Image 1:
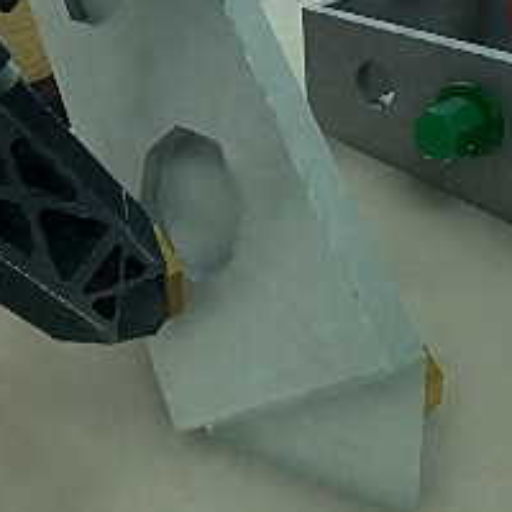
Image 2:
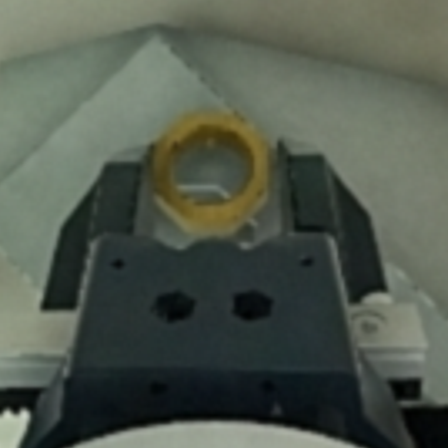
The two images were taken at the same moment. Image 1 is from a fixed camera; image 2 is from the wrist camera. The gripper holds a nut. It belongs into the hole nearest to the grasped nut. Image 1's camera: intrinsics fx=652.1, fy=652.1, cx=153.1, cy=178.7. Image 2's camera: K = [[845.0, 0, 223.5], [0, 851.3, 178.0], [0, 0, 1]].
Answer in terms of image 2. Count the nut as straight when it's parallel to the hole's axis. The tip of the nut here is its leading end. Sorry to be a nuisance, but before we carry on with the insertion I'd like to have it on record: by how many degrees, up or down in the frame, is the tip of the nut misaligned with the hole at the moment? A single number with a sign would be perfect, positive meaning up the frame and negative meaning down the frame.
-14°
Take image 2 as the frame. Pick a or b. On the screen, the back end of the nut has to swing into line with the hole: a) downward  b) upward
a
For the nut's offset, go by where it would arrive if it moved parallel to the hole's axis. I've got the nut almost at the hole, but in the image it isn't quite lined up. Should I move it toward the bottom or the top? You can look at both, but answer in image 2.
bottom
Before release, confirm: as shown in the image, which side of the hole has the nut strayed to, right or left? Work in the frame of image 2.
Right
